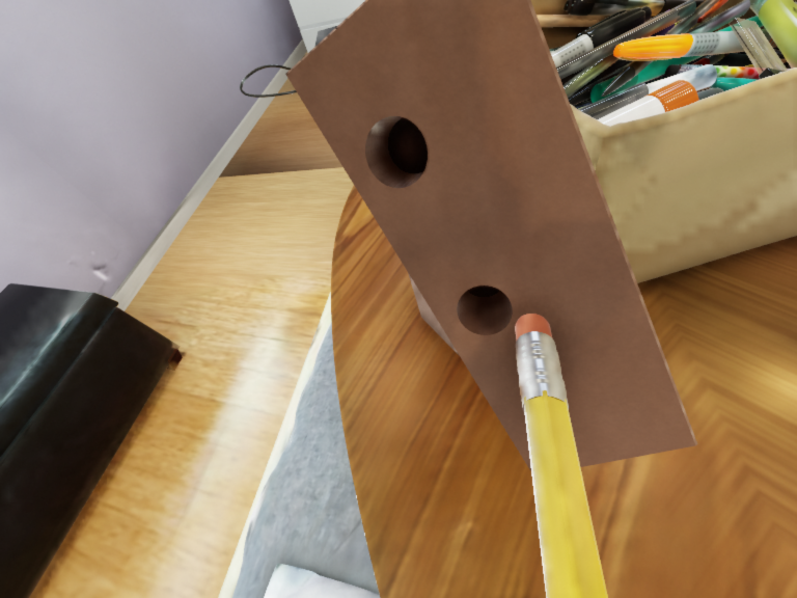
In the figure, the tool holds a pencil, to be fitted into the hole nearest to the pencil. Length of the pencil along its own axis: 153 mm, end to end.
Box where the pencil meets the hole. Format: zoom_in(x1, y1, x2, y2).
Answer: zoom_in(410, 200, 670, 460)
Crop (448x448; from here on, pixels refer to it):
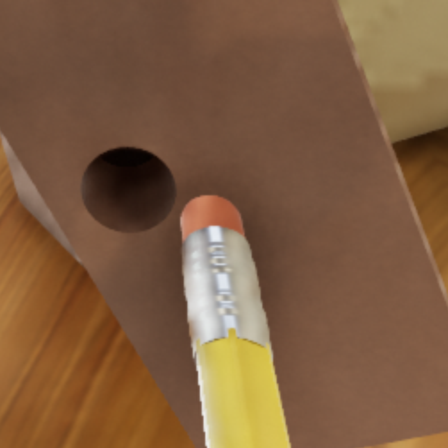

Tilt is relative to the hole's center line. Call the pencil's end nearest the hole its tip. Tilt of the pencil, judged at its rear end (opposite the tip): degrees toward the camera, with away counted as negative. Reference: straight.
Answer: -17.2°

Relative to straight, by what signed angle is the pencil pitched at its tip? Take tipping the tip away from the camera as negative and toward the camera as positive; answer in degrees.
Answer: +17.2°

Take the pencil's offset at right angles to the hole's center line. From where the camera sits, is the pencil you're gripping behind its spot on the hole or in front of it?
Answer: In front

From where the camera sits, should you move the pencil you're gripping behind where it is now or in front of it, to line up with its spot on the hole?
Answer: Behind

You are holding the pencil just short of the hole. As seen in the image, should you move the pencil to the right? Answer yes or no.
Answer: No

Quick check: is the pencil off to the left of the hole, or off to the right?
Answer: It's off to the right.
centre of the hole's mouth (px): [127, 191]
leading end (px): [208, 211]
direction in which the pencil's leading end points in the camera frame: [0.15, -0.70, 0.70]
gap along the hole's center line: 9 mm
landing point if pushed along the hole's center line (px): [199, 176]
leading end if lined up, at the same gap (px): [128, 226]
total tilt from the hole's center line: 17.3°
